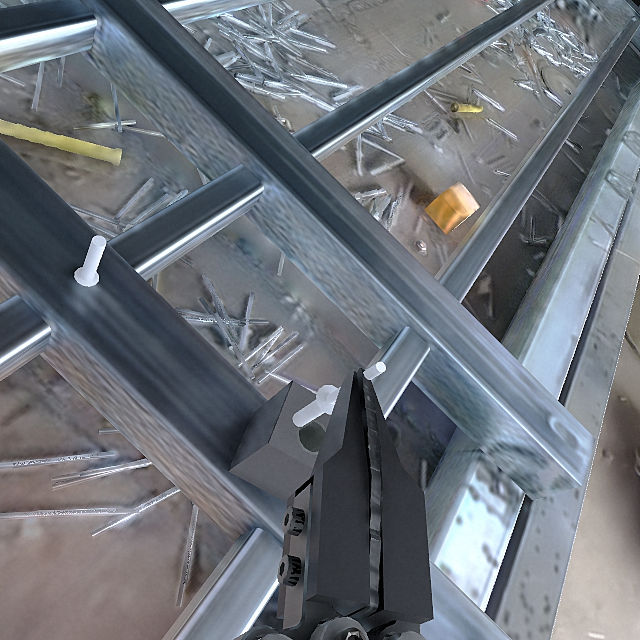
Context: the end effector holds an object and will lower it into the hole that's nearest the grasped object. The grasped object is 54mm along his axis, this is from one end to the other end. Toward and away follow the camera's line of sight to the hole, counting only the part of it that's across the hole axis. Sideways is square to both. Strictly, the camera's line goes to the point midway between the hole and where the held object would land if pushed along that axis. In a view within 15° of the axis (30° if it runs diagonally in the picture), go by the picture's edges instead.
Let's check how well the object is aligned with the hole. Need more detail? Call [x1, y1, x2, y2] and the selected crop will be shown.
[210, 320, 380, 490]
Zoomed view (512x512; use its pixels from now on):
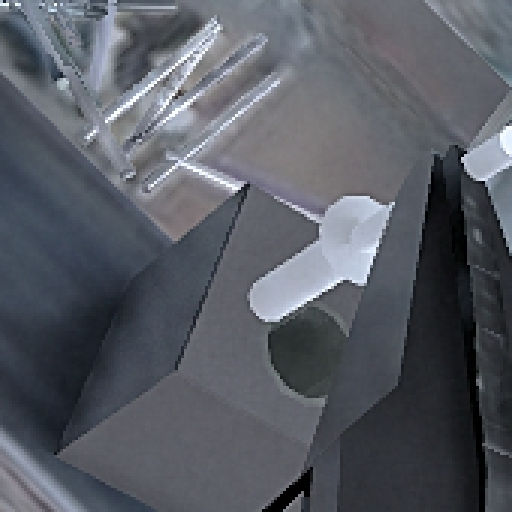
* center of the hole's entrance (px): x=309, y=350
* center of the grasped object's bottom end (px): x=269, y=299
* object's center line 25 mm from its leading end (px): x=365, y=236
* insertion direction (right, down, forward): [-0.49, 0.46, 0.74]
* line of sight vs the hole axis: 35°
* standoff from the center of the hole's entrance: 9.4 mm
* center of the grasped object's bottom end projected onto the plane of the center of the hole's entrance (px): x=230, y=327

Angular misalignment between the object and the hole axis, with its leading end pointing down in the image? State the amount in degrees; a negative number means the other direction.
-1

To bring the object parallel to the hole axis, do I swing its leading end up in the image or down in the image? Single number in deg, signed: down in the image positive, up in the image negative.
1

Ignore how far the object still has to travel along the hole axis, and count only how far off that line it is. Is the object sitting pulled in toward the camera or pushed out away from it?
Pulled in toward the camera, 7.4 mm.

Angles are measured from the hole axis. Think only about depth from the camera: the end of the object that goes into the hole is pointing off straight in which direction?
Away from the camera

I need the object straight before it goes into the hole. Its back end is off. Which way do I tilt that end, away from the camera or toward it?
Away from the camera.
